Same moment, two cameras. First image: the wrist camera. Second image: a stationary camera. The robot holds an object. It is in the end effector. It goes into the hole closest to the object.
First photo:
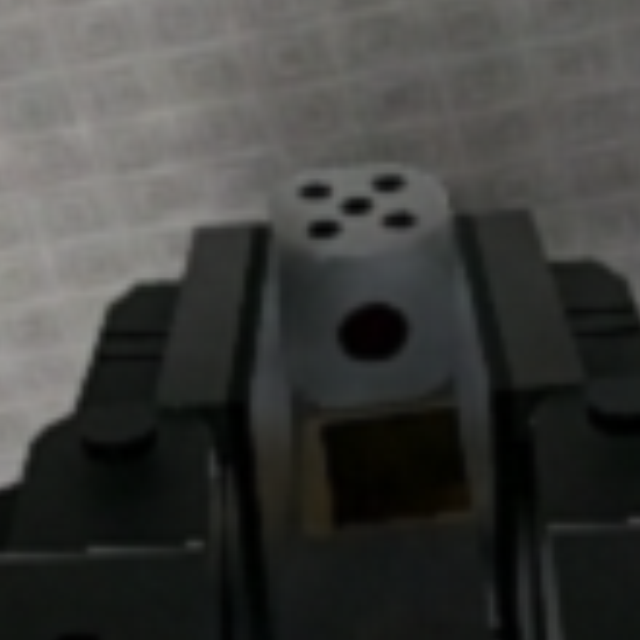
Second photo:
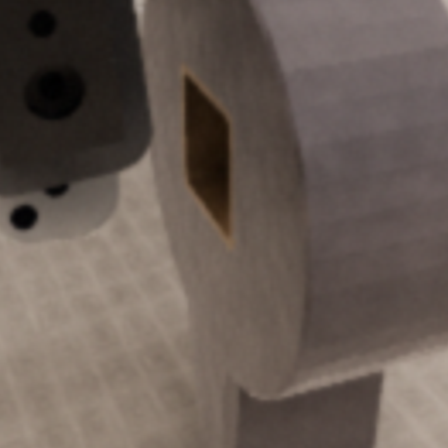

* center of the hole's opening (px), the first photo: (412, 462)
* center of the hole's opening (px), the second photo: (206, 153)
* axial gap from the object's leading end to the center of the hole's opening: 14.7 mm

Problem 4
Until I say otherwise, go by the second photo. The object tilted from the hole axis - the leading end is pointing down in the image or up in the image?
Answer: down

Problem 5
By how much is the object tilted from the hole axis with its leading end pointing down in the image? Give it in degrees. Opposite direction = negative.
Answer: 5
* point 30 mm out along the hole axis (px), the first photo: (369, 192)
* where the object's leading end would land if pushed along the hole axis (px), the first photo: (388, 486)

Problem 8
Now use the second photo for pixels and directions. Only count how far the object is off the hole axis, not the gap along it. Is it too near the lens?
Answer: Yes

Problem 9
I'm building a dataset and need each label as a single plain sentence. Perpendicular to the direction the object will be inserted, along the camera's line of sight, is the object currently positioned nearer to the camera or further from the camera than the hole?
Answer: It is positioned nearer to the camera.
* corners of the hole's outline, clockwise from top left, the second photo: (183, 70), (229, 120), (230, 243), (186, 180)
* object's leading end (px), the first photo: (367, 358)
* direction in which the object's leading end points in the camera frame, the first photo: [0.04, 0.90, 0.43]
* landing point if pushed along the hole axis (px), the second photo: (211, 138)
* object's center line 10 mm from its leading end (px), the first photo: (360, 267)

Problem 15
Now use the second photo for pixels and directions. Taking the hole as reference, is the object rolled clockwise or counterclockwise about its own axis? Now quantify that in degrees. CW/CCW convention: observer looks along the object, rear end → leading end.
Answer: 6° counterclockwise

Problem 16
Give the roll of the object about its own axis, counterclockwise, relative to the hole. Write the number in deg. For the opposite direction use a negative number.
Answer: 6
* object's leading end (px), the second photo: (109, 156)

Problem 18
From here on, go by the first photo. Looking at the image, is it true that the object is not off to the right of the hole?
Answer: Yes

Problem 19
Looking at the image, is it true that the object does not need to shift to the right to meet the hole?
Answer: No
